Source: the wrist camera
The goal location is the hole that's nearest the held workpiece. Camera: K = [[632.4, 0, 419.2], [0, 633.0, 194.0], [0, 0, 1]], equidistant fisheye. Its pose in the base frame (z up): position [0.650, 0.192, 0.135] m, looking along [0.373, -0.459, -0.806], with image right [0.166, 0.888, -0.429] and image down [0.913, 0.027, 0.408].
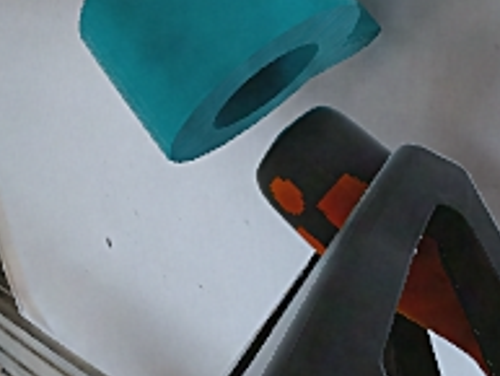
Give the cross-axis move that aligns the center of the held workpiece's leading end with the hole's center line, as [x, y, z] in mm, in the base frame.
[-3.4, 5.0, 1.5]

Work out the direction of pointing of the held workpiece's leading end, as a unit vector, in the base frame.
[-0.76, -0.65, 0.09]

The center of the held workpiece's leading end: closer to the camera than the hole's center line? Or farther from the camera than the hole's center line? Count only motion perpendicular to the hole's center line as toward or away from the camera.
farther

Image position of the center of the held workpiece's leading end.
(282, 134)

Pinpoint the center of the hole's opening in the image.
(266, 86)

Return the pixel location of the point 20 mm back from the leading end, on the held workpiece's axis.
(356, 202)

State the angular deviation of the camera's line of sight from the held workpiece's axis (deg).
81

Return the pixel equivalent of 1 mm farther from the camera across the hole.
1.2

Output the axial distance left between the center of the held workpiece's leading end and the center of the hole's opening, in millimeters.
9

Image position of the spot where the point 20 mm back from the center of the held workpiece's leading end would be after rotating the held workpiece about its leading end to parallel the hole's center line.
(345, 212)

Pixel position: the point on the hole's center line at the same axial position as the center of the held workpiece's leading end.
(293, 119)

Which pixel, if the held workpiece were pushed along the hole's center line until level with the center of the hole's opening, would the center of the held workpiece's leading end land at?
(256, 102)
